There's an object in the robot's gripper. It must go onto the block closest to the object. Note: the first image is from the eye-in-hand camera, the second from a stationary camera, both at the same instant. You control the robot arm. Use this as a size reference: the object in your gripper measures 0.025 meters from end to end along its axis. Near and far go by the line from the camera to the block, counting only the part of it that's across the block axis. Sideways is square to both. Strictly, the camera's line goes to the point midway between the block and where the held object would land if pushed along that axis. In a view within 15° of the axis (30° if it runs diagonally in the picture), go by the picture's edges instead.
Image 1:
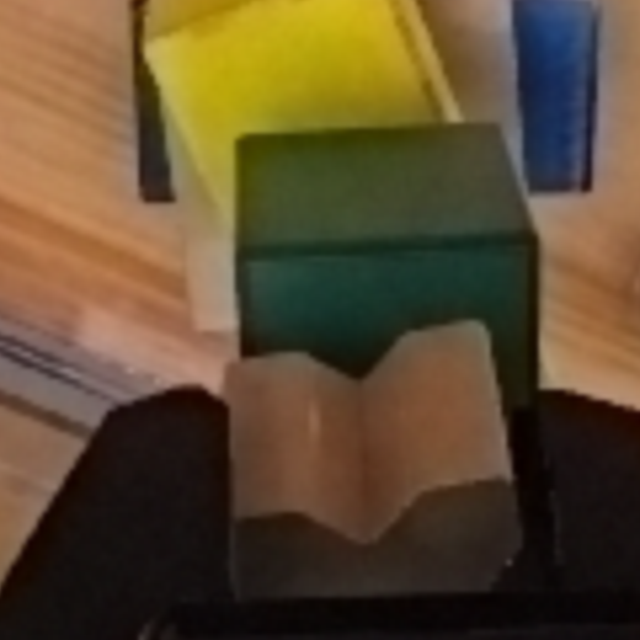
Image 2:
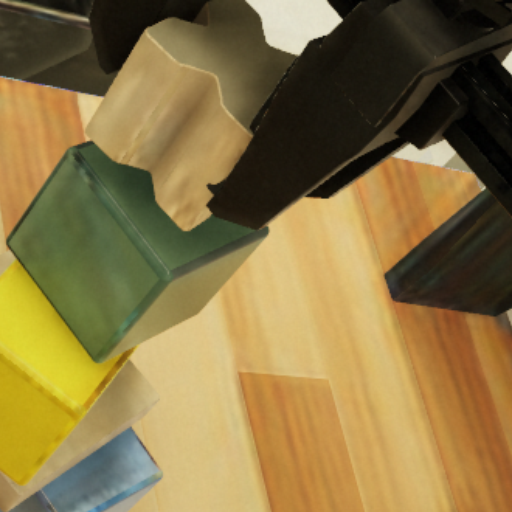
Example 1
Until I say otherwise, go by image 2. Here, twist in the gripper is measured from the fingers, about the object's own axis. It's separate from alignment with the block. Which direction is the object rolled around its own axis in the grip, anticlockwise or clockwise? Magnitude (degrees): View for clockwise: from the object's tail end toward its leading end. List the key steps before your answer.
Across its leading end, its midline runs from [126, 105] to [226, 206]
Square in the fingers, that would run from [133, 102] to [220, 209]
So it's rolled about 9° anticlockwise
So: 9 degrees anticlockwise

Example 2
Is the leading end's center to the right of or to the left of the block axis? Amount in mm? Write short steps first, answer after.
Leading end at [176, 155], block at [174, 188]
Gap along the axis ≈ 8.1 mm
Pushed straight on, it lands at [155, 183]
Its miss has a component of 18.6 px to the left
Scale that way ≈ 5.73 px/mm
Offset = 18.6 / 5.73 = 3.2 mm
So: 3.2 mm left

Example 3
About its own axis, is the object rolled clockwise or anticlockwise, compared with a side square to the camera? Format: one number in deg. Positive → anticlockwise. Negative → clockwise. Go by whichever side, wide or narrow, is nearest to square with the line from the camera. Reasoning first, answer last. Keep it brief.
Across its leading end, its midline runs from [126, 105] to [226, 206]
Square to the camera, that would run from [116, 114] to [235, 196]
So it's rolled about 15° clockwise
So: -15

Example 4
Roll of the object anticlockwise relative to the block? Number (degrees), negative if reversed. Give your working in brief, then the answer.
Across its leading end, its midline runs from [126, 105] to [226, 206]
Matched to the block, that would run from [132, 102] to [220, 209]
So it's rolled about 8° anticlockwise
So: 8

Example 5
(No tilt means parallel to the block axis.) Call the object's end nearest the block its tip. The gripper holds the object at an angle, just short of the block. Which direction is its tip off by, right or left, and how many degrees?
Right, 2 degrees

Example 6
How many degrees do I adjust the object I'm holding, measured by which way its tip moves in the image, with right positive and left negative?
-2°

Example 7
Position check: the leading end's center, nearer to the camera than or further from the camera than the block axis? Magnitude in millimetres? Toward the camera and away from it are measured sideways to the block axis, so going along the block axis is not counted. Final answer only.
2.0 mm nearer
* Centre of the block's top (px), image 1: [392, 377]
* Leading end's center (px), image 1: [375, 450]
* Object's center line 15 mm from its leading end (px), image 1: [381, 547]
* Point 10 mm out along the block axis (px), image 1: [400, 432]
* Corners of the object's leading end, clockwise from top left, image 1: [220, 360], [484, 316], [523, 536], [272, 575]
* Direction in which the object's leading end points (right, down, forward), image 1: [0.01, -0.40, 0.92]
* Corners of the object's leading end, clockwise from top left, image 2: [81, 131], [167, 81], [265, 178], [185, 235]
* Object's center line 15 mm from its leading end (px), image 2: [215, 99]
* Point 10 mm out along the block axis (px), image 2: [201, 154]
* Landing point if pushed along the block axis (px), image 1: [369, 405]
